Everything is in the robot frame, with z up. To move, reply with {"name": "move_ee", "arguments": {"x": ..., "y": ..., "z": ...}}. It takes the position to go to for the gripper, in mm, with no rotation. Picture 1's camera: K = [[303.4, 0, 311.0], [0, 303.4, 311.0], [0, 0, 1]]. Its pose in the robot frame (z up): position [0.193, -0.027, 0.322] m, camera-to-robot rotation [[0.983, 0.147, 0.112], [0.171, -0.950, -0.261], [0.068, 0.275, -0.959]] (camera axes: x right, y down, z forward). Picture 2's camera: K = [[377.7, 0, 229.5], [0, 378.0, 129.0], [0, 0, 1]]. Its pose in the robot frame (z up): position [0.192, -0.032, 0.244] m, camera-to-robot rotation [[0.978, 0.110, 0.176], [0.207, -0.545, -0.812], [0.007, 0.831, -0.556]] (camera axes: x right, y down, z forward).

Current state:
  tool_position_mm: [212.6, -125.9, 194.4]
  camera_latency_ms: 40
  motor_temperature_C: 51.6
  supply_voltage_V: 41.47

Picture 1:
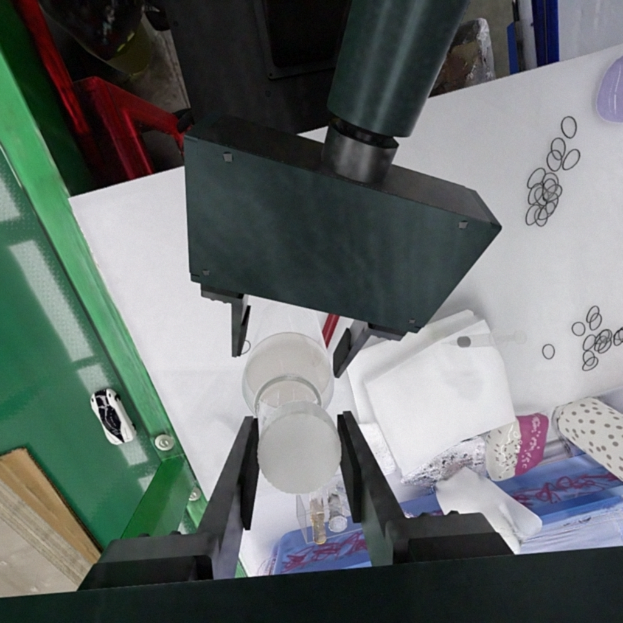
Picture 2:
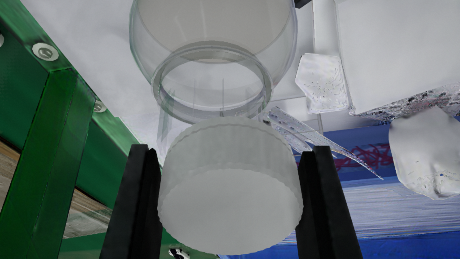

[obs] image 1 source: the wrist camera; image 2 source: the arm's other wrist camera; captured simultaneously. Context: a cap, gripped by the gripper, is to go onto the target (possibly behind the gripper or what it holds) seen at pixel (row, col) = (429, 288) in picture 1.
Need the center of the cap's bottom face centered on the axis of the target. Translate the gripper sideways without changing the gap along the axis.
{"name": "move_ee", "arguments": {"x": 207.0, "y": -126.8, "z": 194.4}}
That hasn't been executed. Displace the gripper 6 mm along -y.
{"name": "move_ee", "arguments": {"x": 212.6, "y": -131.9, "z": 194.4}}
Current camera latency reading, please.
40 ms
